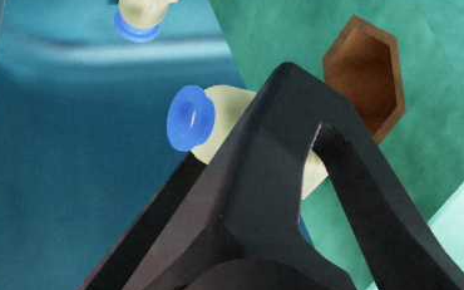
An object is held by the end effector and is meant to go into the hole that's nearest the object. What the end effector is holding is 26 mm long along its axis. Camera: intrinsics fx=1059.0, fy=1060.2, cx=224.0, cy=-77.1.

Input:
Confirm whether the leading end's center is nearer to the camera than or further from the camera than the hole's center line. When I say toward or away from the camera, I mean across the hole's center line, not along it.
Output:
Further

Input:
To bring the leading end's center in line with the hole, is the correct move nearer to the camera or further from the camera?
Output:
Nearer

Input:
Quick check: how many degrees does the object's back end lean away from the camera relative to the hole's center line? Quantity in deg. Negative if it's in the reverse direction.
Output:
-2.9

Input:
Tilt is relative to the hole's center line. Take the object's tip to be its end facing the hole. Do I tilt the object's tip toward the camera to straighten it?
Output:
Yes.

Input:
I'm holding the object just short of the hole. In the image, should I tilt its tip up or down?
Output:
Up

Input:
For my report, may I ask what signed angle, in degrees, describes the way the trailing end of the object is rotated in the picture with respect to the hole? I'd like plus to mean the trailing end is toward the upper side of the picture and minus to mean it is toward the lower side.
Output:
+11.4°

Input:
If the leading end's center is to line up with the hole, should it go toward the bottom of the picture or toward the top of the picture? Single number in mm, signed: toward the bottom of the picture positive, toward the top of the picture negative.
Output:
-10.4

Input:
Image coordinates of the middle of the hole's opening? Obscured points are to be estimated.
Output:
(361, 83)

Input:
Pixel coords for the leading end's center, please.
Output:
(308, 145)

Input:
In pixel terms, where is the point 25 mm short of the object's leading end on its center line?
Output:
(188, 118)

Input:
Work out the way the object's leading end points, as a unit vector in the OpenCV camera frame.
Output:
[0.81, 0.28, 0.51]

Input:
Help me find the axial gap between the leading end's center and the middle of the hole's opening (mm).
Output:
9.7 mm

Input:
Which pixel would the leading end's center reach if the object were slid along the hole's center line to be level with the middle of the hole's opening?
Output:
(352, 143)
